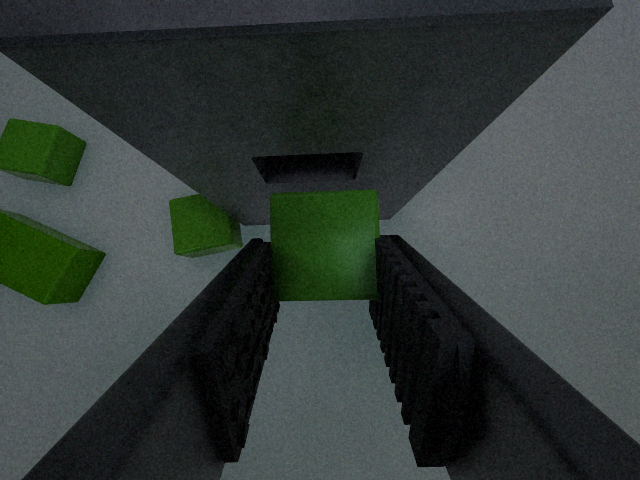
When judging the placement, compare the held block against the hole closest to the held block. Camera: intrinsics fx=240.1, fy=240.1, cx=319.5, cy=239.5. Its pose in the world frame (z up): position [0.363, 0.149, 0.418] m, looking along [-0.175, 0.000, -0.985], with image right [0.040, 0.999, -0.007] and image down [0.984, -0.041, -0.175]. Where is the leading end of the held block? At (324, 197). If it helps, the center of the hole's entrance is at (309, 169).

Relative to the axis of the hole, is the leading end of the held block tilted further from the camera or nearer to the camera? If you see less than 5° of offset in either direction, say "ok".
Nearer

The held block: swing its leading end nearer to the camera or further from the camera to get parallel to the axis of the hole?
Further

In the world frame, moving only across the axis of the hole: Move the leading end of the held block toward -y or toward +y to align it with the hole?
-y

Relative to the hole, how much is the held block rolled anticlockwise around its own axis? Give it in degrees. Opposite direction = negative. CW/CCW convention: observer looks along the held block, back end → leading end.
1.7

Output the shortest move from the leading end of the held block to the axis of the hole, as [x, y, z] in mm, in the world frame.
[0.0, -4.1, 1.6]

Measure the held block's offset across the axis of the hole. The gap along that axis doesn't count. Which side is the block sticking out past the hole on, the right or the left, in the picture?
right

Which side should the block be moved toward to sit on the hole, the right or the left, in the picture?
left

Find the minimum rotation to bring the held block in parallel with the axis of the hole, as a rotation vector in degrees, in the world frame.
[0, -6, 1]

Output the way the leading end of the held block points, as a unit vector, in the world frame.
[-0.99, 0.02, 0.11]

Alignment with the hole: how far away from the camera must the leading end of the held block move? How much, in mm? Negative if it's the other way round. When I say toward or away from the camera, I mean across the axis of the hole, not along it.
-1.5

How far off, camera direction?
1.5 mm too far from the camera.
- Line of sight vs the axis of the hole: 63.6°
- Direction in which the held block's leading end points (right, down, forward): [-0.02, -1.00, 0.07]
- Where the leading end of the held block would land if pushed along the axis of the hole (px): (322, 171)
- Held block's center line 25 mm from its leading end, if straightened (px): (328, 283)
